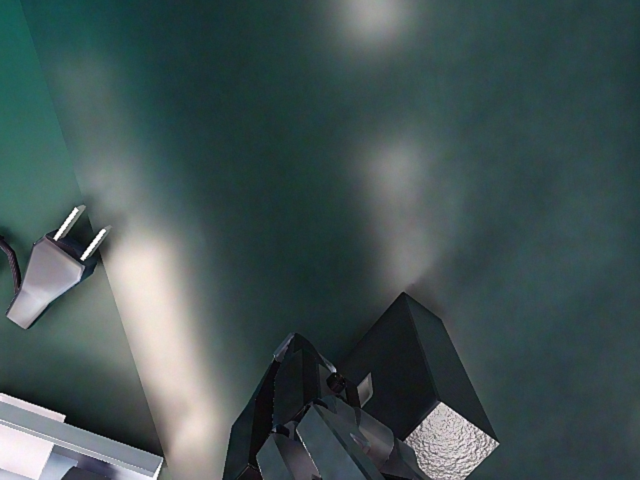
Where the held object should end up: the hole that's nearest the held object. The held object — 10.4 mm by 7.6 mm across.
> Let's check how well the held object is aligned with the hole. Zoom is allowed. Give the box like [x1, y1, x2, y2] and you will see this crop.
[260, 310, 410, 460]
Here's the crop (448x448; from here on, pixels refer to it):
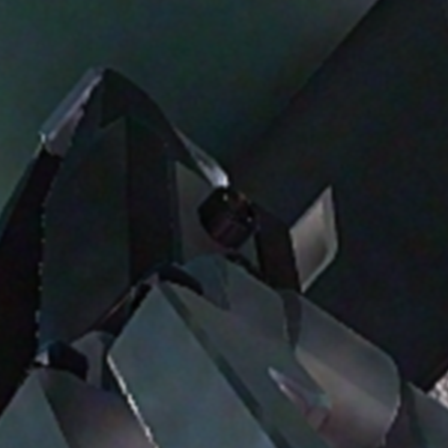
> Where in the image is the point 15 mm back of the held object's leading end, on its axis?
(98, 128)
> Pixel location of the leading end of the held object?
(197, 208)
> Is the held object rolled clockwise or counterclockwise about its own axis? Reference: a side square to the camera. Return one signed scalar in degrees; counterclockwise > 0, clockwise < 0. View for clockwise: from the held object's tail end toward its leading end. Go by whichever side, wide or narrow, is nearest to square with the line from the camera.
-6
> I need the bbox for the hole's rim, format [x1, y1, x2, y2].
[245, 200, 327, 347]
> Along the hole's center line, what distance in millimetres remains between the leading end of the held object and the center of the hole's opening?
14 mm
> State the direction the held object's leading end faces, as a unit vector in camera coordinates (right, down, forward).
[0.76, 0.64, 0.10]
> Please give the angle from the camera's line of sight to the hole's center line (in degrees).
69°
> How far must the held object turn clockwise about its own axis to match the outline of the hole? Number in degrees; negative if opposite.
+19
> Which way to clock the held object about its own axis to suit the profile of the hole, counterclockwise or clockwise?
clockwise
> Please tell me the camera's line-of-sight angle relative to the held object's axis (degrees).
74°
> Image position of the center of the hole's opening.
(285, 272)
